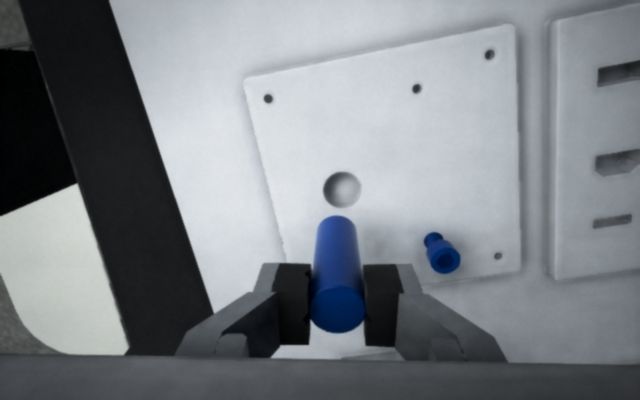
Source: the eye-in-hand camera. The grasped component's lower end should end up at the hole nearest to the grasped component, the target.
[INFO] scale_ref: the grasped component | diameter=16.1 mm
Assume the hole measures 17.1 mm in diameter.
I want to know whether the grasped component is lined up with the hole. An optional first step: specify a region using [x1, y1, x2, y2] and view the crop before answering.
[260, 180, 440, 360]
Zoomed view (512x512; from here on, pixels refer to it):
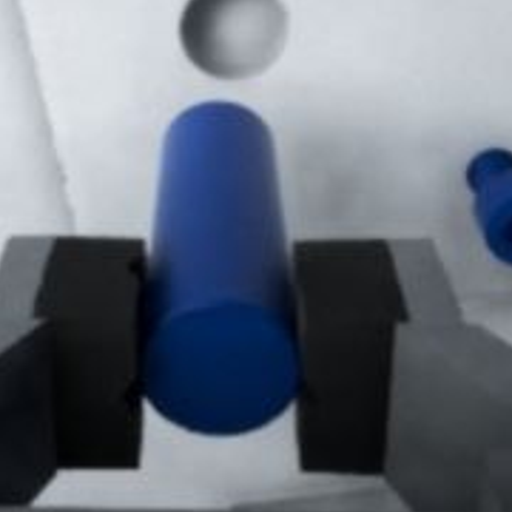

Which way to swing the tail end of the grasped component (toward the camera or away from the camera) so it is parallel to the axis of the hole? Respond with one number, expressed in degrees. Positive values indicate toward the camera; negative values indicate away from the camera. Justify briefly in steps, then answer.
If it were straight, the grasped component would be seen about 24° from end-on
It's seen about 26° from end-on
Its tail end leans 26 - 24 = 2° away from the camera, so its leading end points toward the camera
Final answer: 2

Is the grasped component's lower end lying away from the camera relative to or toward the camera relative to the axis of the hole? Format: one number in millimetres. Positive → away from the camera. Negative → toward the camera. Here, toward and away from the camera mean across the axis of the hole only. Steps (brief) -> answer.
Leading end at (218, 152), hole at (234, 30)
Gap along the axis ≈ 23.6 mm
Pushed straight in, it lands at (217, 92)
Its miss has a component of 61.3 px away from the camera
Scale that way ≈ 5.89 px/mm
Offset = 61.3 / 5.89 = 10.4 mm
Final answer: 10.4

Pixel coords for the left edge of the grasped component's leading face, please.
(160, 154)

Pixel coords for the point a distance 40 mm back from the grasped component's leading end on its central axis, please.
(219, 318)

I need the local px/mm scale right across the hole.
6.3

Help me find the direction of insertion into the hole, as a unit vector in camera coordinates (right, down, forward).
[0.04, -0.33, 0.94]

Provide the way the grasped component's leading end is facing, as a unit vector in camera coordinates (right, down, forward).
[0.04, -0.35, 0.94]
